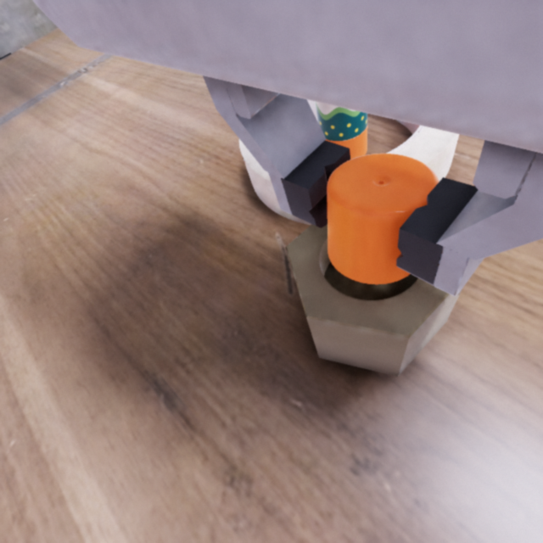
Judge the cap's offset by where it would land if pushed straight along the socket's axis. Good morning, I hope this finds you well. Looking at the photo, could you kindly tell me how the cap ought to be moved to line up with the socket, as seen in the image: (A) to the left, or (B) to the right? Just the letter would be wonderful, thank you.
A
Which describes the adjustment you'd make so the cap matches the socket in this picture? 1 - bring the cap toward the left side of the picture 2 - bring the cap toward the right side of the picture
1
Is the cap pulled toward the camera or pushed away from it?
pulled
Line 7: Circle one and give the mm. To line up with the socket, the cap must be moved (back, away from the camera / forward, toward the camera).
Back, away from the camera, 3.2 mm
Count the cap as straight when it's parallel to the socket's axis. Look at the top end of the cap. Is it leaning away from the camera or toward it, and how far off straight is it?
Away from the camera, 8 degrees
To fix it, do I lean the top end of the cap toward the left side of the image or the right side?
Left side
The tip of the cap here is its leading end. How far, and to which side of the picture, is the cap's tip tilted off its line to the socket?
3° to the left
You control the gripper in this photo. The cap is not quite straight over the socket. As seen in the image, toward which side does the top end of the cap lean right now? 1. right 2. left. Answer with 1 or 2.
1
